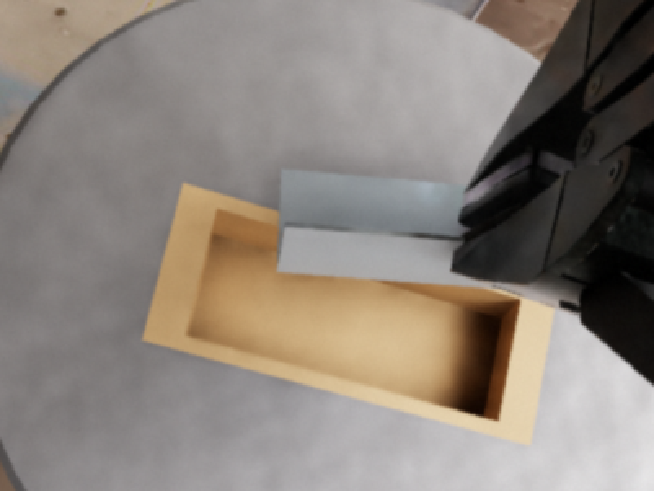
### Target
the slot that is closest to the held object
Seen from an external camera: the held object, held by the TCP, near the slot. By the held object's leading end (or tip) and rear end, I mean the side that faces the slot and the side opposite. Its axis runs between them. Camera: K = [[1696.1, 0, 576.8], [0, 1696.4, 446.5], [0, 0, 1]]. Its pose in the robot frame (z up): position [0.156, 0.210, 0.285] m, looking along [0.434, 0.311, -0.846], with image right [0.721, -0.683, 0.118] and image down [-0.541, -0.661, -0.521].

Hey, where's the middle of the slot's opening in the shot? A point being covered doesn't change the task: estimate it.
[359, 316]
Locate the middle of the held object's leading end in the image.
[429, 233]
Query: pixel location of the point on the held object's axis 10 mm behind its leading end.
[439, 207]
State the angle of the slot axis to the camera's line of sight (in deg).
24
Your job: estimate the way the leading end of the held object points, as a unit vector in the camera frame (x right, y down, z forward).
[-0.24, 0.29, 0.93]
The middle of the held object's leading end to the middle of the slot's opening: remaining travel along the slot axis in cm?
1.5 cm
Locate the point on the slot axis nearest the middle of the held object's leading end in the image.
[383, 284]
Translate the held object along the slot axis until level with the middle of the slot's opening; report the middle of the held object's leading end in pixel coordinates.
[404, 267]
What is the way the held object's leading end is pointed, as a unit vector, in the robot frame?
[0.08, 0.26, -0.96]
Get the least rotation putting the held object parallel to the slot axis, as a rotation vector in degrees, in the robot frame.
[6, 4, 2]
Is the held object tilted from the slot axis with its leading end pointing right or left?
Right
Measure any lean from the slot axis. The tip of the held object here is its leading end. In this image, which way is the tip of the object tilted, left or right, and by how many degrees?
Right, 7 degrees
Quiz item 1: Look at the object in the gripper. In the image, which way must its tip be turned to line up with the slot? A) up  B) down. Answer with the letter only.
A
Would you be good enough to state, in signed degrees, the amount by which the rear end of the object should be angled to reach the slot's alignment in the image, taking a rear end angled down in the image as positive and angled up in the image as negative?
+2°
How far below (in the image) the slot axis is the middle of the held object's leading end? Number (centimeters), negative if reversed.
-1.0
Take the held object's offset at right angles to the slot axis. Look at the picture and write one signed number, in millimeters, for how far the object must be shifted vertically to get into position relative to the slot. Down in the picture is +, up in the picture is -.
+10 mm
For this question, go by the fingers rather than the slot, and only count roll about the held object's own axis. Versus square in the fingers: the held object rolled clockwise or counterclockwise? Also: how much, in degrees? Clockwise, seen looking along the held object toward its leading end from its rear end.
10 degrees counterclockwise
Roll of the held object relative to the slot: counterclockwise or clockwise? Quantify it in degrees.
10 degrees counterclockwise
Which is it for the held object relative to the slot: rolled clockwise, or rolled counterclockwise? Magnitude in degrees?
10 degrees counterclockwise
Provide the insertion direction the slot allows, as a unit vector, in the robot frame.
[0.00, 0.36, -0.93]
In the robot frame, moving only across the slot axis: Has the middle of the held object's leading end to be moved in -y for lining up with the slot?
Yes
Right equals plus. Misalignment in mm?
7 mm
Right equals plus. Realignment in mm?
-7 mm
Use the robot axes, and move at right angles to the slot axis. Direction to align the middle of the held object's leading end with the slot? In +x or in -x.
-x
